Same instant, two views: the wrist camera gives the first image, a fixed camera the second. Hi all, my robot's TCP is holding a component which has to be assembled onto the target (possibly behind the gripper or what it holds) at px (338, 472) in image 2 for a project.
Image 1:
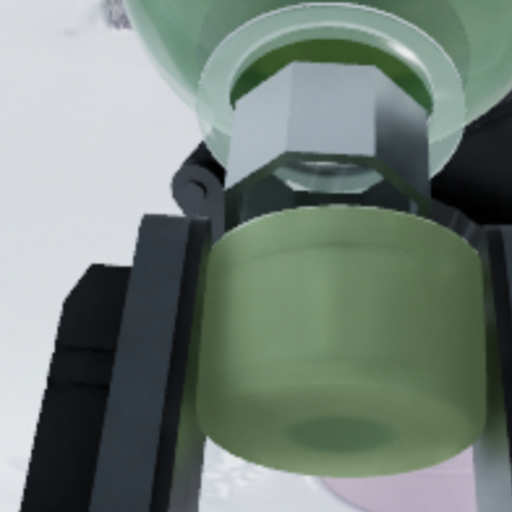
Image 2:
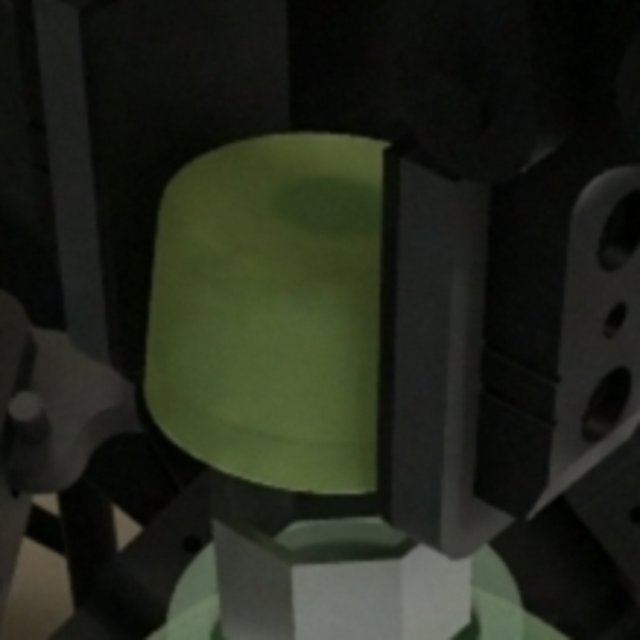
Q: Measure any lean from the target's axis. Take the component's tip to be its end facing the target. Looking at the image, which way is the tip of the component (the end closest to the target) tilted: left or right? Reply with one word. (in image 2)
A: left

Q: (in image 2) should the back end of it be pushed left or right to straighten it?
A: left

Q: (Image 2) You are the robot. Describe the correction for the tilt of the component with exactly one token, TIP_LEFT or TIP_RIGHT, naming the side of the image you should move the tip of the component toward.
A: TIP_RIGHT

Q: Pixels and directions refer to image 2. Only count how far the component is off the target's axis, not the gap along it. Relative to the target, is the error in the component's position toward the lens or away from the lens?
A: Away from the lens

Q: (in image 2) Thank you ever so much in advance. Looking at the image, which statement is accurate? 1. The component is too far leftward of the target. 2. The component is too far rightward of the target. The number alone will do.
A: 1

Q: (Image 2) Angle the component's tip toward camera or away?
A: away

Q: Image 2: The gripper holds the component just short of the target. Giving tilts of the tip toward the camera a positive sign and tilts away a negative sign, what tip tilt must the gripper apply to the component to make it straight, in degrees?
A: -9°

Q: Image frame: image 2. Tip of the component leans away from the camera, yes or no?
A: No
